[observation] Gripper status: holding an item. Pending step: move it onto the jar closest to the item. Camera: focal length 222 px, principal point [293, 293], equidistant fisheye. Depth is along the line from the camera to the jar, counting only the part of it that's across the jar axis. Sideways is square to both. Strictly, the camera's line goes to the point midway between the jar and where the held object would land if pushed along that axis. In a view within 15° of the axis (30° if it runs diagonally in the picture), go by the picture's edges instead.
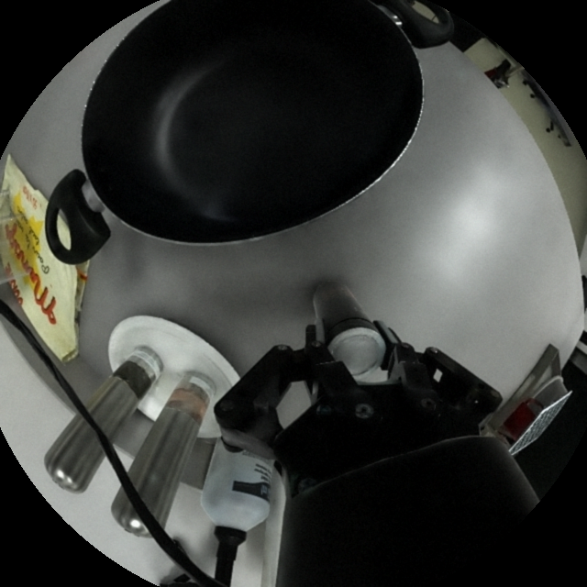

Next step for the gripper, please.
It's lined up and straight, so guide it straight on.
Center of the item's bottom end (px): [352, 345]
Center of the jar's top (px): [351, 343]
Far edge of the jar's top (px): [360, 363]
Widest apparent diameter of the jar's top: 57 px
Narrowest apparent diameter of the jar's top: 46 px
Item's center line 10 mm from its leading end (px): [355, 353]
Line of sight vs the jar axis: 35.1°
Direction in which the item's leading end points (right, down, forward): [0.03, -0.32, 0.95]
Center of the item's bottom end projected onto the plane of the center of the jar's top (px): [351, 343]
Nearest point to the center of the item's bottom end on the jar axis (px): [352, 345]
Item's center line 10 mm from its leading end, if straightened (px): [355, 354]
